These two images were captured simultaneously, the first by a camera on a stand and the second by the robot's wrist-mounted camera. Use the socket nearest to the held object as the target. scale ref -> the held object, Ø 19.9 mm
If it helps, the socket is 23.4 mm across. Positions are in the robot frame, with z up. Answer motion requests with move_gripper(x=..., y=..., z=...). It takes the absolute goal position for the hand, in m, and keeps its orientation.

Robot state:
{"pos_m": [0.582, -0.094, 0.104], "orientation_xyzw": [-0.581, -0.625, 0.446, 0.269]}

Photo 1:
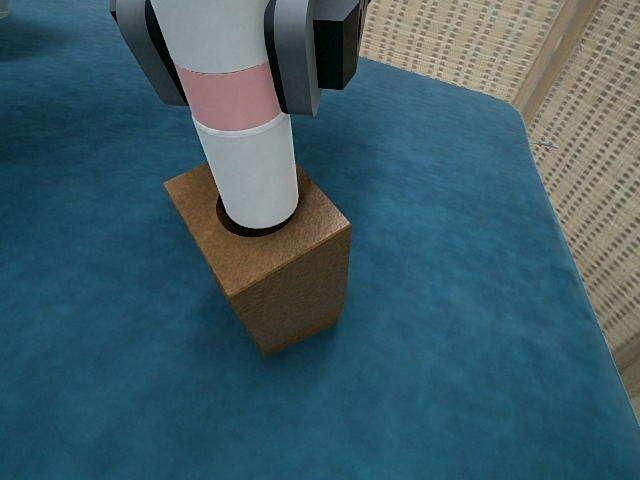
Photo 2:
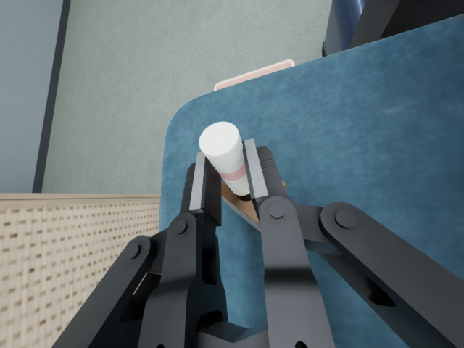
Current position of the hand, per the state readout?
[0.582, -0.094, 0.104]
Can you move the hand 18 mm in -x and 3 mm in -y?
move_gripper(x=0.564, y=-0.097, z=0.104)
